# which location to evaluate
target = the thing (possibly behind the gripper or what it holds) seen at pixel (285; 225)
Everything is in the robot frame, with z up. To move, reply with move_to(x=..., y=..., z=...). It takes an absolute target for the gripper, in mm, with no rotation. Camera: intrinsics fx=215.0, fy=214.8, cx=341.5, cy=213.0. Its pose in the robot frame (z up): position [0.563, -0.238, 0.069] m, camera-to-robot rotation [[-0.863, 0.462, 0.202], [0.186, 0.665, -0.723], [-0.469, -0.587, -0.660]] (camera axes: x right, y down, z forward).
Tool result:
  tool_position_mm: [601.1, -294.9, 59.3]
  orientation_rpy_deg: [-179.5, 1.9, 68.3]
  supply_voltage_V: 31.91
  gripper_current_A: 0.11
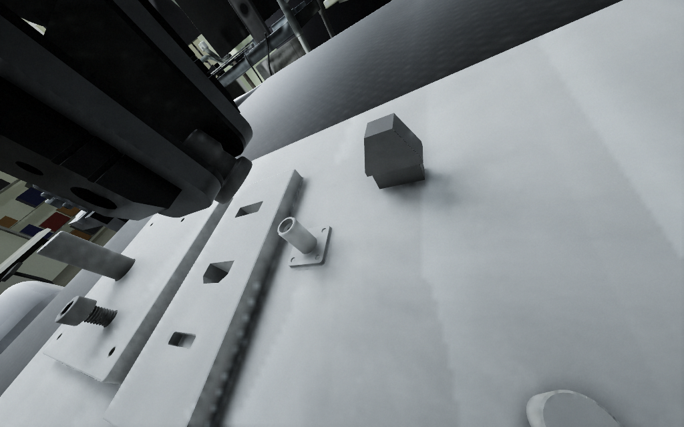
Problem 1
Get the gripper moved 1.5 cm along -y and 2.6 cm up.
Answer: move_to(x=601.1, y=-309.9, z=85.3)
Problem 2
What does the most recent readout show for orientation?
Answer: [-179.5, 1.9, 68.3]
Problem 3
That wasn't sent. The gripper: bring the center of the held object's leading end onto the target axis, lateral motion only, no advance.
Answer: move_to(x=603.1, y=-297.5, z=59.3)
